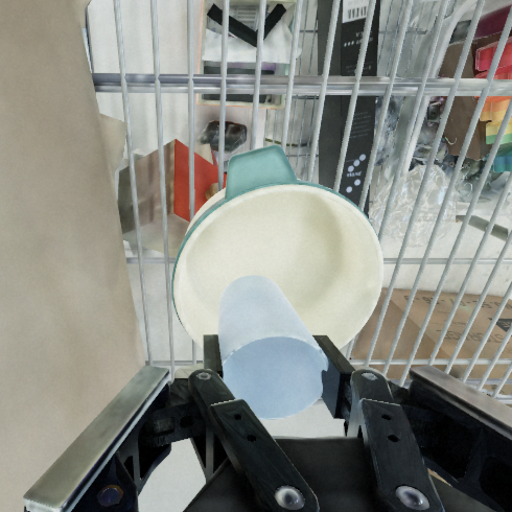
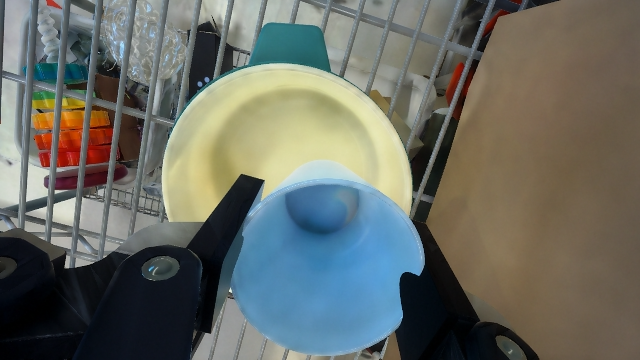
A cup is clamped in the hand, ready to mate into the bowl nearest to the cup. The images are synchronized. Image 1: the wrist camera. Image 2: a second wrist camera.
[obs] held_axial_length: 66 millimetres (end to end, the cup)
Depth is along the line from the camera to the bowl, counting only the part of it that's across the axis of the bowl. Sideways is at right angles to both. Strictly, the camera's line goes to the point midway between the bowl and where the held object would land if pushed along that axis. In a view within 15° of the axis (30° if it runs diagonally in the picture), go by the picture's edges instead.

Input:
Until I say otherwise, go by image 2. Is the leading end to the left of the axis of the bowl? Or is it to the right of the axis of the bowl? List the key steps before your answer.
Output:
Leading end at (322, 198), bowl at (287, 197)
Gap along the axis ≈ 2.1 mm
Pushed straight in, it lands at (322, 196)
Its miss has a component of 34.0 px to the right
Scale that way ≈ 2.01 px/mm
Offset = 34.0 / 2.01 = 16.9 mm
Final answer: right
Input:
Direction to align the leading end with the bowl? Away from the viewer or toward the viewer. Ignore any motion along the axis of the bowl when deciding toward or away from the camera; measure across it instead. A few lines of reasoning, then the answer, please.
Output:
Image 2: leading end at (322, 198), bowl at (287, 197)
Image 1: leading end at (250, 302), bowl at (278, 293)
Let g be the gap along the axis, d the offset away from image 2's camera, and s the offset to the right in image 2
s ≈ 16.9 mm
In image 2 it looks -5.8 mm out along the axis: 0.31 g + 0.93 d - 0.19 s = -5.8
In image 1 it looks -1.3 mm out along the axis: 0.53 g - 0.79 d - 0.3 s = -1.3
Solving: g = 2.0 mm, d = -3.4 mm
Final answer: away
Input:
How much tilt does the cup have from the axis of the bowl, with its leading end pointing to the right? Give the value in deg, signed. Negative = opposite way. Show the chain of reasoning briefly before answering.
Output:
Leading end at (322, 198)
50 mm back along its center line: (325, 245)
If it were straight, that would be at (324, 244)
The difference has a component of 0.7 px to the right
At about 3.23 px/mm, that's 0.7 / 3.23 = 0.2 mm
Its tail end leans asin(0.2 / 50) = 0° that way
Final answer: 0
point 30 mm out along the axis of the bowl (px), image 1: (290, 321)
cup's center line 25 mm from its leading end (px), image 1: (257, 326)
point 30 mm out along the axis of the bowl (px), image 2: (278, 219)
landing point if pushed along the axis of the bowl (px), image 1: (250, 301)
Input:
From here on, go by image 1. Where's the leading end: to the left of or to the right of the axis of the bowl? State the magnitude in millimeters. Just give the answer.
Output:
left, 17.2 mm
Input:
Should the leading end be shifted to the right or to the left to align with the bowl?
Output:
right
